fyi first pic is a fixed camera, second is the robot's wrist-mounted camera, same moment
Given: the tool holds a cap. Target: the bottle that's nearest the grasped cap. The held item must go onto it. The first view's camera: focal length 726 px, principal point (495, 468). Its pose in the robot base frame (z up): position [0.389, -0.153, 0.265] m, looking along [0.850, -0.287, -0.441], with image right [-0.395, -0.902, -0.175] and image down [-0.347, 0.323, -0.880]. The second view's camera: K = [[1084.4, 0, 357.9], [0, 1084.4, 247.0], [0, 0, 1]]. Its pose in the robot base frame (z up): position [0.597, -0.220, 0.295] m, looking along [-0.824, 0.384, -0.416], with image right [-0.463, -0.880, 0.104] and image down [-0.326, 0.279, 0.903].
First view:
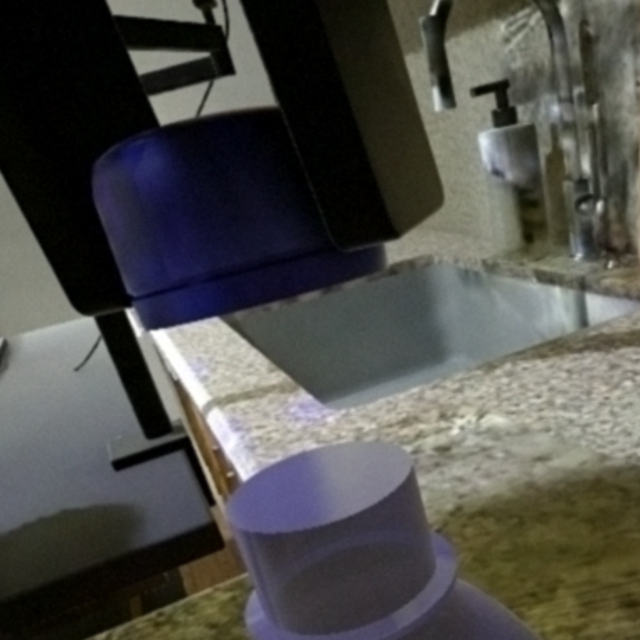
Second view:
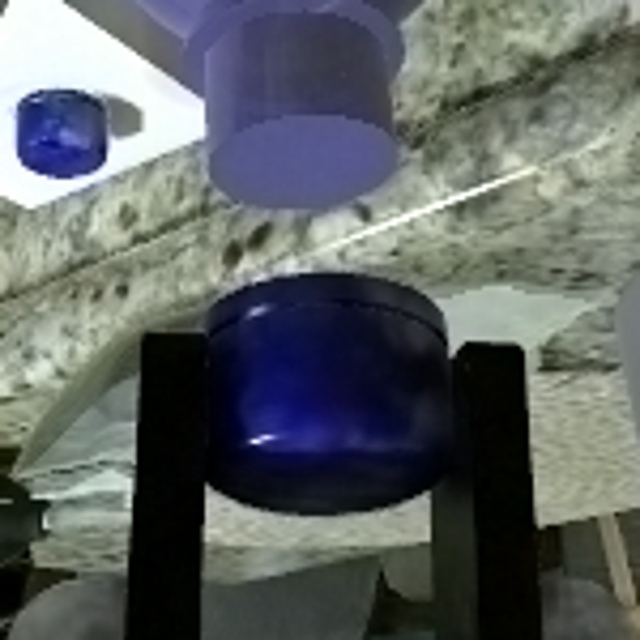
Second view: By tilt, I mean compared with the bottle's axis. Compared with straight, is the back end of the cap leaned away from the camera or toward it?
Toward the camera
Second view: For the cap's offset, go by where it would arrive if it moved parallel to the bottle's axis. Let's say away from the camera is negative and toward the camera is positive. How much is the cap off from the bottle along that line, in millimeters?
+2.4 mm
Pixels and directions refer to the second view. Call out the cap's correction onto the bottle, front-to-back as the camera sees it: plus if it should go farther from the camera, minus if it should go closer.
+2.4 mm
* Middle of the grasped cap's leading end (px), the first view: (271, 297)
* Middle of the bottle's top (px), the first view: (319, 481)
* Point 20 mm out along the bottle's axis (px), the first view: (274, 342)
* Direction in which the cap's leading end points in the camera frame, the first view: [0.23, 0.92, 0.32]
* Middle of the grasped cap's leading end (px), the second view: (322, 333)
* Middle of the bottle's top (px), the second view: (303, 166)
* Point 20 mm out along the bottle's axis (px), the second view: (316, 303)
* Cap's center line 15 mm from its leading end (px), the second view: (325, 448)
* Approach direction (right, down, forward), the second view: [-0.10, -0.90, 0.42]
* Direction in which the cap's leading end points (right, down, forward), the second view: [-0.03, -0.85, 0.52]
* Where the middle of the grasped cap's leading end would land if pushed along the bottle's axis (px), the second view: (305, 157)
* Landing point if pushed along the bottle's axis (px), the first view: (326, 473)
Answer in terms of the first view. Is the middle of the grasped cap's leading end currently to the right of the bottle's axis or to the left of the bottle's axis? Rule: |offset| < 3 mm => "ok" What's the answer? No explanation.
ok
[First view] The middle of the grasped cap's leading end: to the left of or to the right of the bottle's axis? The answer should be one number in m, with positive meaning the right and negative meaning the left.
+0.0013
